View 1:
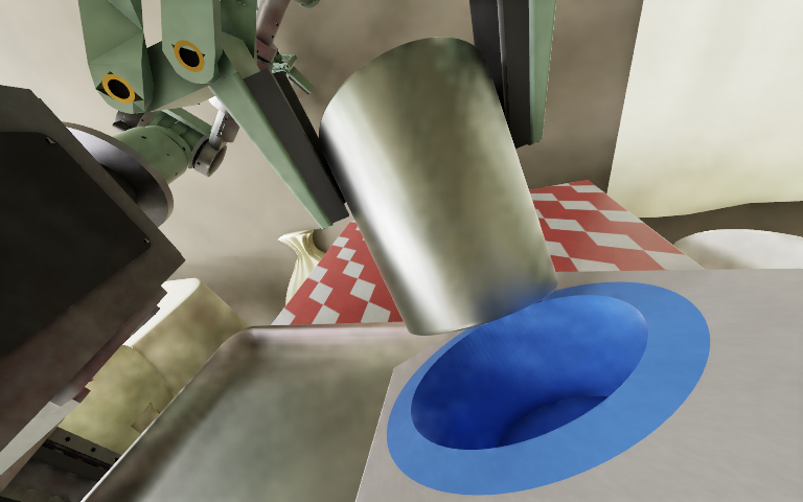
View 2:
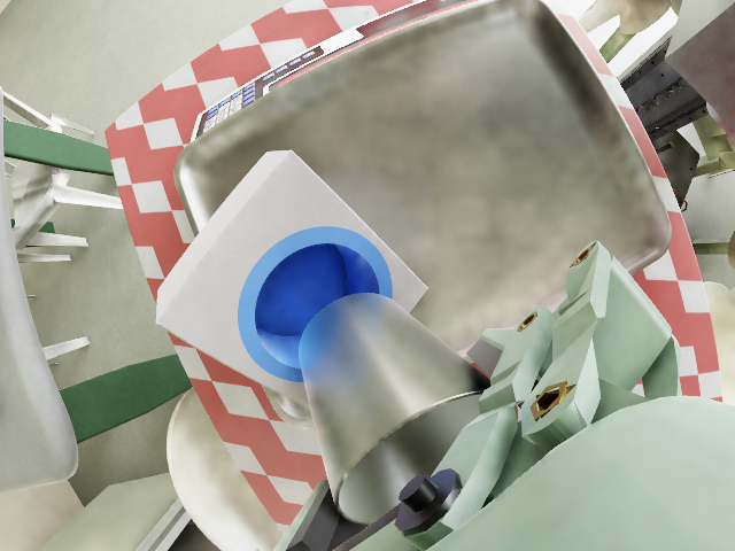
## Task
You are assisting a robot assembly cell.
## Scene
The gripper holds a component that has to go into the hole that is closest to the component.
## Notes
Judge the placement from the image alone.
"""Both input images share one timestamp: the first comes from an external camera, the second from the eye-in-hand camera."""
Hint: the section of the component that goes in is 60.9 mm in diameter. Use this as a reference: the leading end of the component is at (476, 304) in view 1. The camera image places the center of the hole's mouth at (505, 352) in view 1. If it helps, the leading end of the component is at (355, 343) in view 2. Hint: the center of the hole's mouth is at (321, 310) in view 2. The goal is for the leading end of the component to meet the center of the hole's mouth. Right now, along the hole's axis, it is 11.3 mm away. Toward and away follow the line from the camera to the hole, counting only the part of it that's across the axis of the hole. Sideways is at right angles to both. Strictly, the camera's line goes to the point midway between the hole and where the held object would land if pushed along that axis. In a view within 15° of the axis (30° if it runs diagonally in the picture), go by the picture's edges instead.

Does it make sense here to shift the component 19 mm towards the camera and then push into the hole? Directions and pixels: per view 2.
No. Tilt the component's back end 10° up in the image, pivoting on its leading end. Then make that move, and push it straight in.
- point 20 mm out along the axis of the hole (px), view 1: (467, 290)
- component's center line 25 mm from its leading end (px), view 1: (451, 240)
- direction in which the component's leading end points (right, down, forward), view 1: [0.36, 0.93, -0.10]
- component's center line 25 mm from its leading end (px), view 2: (375, 377)
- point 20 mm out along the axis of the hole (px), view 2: (339, 327)
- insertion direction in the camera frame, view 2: [-0.49, -0.29, 0.82]
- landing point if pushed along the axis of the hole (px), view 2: (344, 333)
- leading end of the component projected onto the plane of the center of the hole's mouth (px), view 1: (494, 331)

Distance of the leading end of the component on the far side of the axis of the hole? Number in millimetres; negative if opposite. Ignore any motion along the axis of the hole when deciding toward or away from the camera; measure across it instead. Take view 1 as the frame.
19

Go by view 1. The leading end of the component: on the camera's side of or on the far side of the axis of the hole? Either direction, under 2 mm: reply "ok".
far side

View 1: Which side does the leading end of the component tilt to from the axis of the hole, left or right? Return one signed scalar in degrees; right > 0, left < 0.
-10

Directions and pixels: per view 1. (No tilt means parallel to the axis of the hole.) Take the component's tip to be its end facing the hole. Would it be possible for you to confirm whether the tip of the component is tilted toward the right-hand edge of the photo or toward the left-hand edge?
It is tilted toward the left-hand edge.
